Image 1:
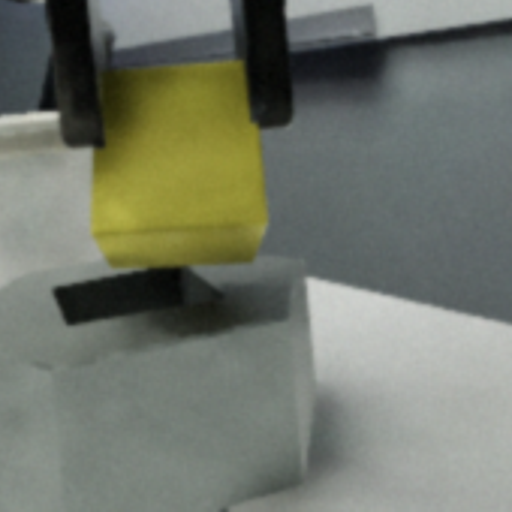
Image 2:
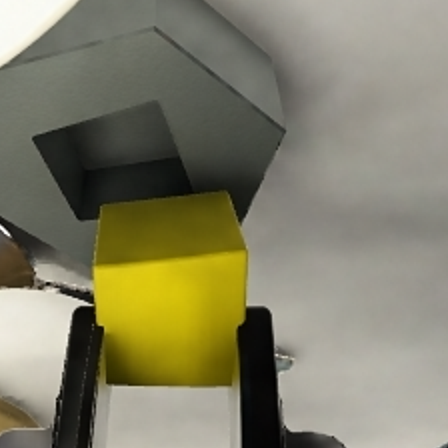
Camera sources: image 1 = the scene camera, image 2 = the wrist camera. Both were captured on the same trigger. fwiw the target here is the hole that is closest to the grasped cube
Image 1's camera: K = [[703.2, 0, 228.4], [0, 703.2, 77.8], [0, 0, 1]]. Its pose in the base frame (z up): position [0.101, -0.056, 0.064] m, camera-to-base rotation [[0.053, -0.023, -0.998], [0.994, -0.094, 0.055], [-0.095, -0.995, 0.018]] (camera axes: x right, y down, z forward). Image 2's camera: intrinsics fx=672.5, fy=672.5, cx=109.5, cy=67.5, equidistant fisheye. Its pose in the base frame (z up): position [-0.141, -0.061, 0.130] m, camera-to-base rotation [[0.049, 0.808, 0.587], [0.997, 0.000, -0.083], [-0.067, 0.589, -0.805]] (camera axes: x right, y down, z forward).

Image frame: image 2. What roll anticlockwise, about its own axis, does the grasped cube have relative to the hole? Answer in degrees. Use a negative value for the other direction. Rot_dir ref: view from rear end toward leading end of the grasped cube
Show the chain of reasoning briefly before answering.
Across its leading end, its midline runs from (103, 258) to (227, 253)
Matched to the hole, that would run from (106, 272) to (225, 239)
So it's rolled about 16° clockwise
Answer: -16
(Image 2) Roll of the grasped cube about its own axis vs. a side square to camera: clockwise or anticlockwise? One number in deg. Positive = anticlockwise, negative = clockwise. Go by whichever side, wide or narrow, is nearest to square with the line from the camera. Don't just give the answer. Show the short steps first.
Across its leading end, its midline runs from (103, 258) to (227, 253)
Square to the camera, that would run from (103, 261) to (227, 250)
So it's rolled about 3° clockwise
Answer: -3
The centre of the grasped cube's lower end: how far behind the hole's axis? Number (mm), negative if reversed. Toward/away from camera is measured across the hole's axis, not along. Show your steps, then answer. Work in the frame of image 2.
Image 2: leading end at (165, 256), hole at (116, 169)
Image 1: leading end at (181, 250), hole at (132, 291)
Let g be the gap along the axis, d the offset away from image 2's camera, and s the offset to the right in image 2
s ≈ 11.7 mm
In image 2 it looks 18.6 mm out along the axis: 0.71 g + 0.71 d - 0.04 s = 18.6
In image 1 it looks 5.5 mm out along the axis: 0.97 g - 0.25 d - 0.04 s = 5.5
Solving: g = 10.4 mm, d = 16.5 mm
Answer: 16.5
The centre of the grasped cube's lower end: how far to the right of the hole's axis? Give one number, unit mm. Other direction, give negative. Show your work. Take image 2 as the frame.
Leading end at (165, 256), hole at (116, 169)
Gap along the axis ≈ 10.5 mm
Pushed straight in, it lands at (166, 221)
Its miss has a component of 51.9 px to the right
Scale that way ≈ 4.45 px/mm
Offset = 51.9 / 4.45 = 11.7 mm
Answer: 11.7
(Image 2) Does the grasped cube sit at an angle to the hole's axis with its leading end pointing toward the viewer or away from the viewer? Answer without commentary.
Away
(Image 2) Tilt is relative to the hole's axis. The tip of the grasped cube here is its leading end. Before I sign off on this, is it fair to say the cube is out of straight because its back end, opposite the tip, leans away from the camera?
No
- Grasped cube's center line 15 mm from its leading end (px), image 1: (178, 167)
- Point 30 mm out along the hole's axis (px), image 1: (118, 138)
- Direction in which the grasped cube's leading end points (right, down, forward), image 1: [0.06, 0.90, -0.43]
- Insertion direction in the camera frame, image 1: [0.10, 1.00, -0.02]
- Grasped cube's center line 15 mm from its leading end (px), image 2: (168, 290)
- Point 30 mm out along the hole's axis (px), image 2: (106, 282)
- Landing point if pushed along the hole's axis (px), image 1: (187, 311)
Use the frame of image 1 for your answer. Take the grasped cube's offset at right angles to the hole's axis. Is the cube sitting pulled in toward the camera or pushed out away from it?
Pulled in toward the camera, 17.8 mm.
